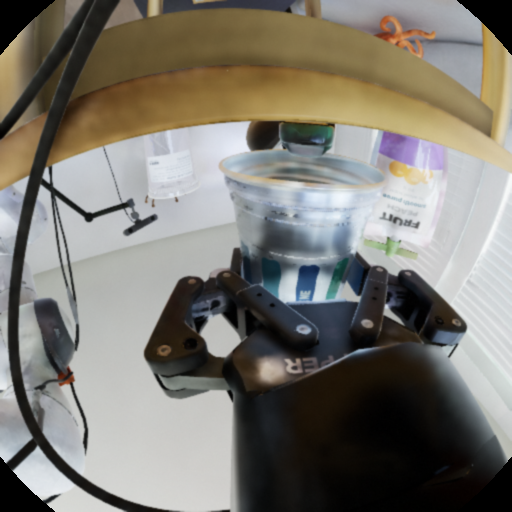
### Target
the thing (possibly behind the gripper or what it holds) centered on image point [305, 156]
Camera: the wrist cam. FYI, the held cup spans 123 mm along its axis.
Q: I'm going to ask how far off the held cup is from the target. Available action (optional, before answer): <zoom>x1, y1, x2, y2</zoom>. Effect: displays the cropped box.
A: <zoom>170, 100, 400, 330</zoom>
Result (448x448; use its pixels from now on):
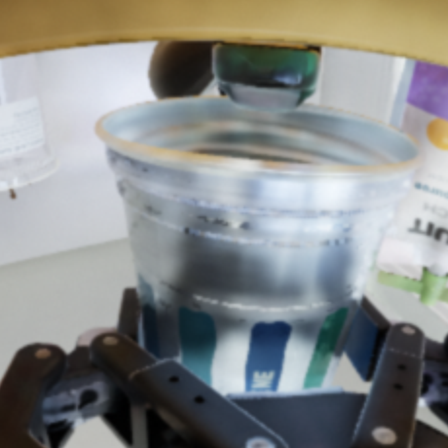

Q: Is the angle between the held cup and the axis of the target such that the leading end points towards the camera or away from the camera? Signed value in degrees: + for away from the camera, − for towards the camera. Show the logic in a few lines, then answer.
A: Leading end at (262, 117)
50 mm back along its center line: (250, 265)
If it were straight, that would be at (251, 263)
The difference has a component of 1.9 px towards the camera
At about 1.51 px/mm, that's 1.9 / 1.51 = 1.3 mm
Its rear end leans asin(1.3 / 50) = 1° that way, so its leading end points away from the camera
So: 1

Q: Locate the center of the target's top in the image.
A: (264, 109)

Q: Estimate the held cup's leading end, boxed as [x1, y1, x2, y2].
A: [95, 95, 427, 167]

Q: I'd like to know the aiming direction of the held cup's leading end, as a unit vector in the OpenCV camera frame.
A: [-0.01, -0.82, -0.58]

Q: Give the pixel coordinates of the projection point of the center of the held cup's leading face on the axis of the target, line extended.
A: (264, 116)

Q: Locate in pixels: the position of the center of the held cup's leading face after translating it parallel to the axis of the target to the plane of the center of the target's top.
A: (262, 110)
